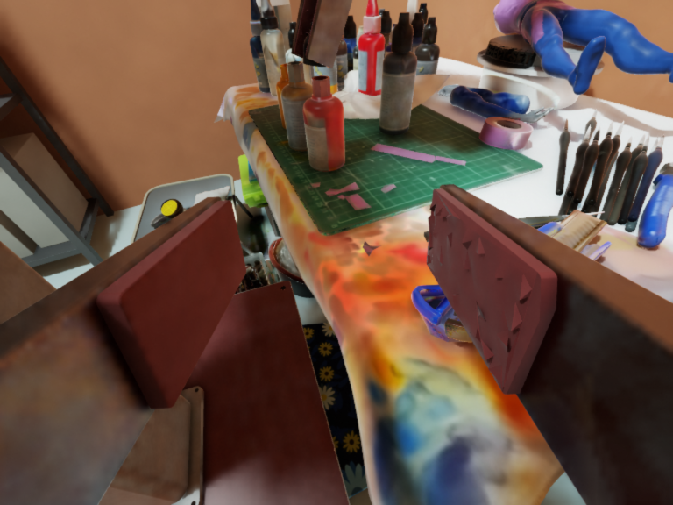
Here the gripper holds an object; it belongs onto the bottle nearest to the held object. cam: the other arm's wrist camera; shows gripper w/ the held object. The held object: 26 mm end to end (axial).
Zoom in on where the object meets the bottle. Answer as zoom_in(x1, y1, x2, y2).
zoom_in(260, 30, 360, 130)
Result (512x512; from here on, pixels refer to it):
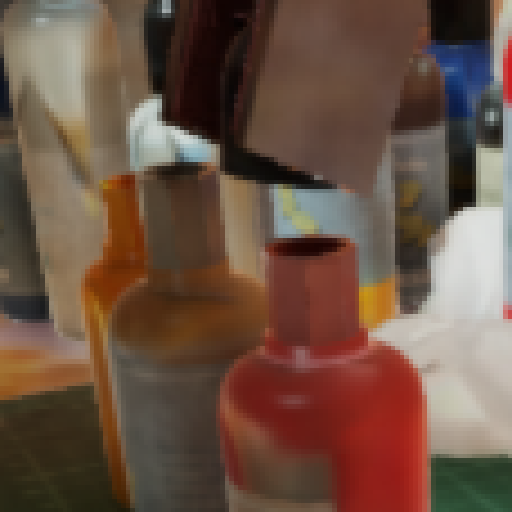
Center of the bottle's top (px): (309, 246)
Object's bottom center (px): (279, 180)
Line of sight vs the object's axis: 85.4°
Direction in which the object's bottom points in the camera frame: [-0.13, 0.79, 0.60]
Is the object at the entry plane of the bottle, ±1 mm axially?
No
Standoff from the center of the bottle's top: 7.8 mm
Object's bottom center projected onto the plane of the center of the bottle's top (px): (284, 237)
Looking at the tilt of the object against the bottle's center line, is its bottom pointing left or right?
Left
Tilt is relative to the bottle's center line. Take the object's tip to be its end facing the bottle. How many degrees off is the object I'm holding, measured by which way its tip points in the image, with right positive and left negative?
-10.3°
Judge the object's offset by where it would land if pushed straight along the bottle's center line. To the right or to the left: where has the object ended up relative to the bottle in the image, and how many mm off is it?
To the left, 3.9 mm
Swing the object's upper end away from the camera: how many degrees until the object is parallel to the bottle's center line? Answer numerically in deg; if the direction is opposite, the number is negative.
-6.8
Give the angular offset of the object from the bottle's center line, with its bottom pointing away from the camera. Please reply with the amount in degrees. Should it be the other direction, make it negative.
-6.8
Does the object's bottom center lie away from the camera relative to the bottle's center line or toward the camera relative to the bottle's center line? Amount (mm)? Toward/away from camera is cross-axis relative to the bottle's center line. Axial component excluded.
Unclear from this view: probably between 1.0 mm toward and 11.0 mm away. I'd look again from closer, or from another side.
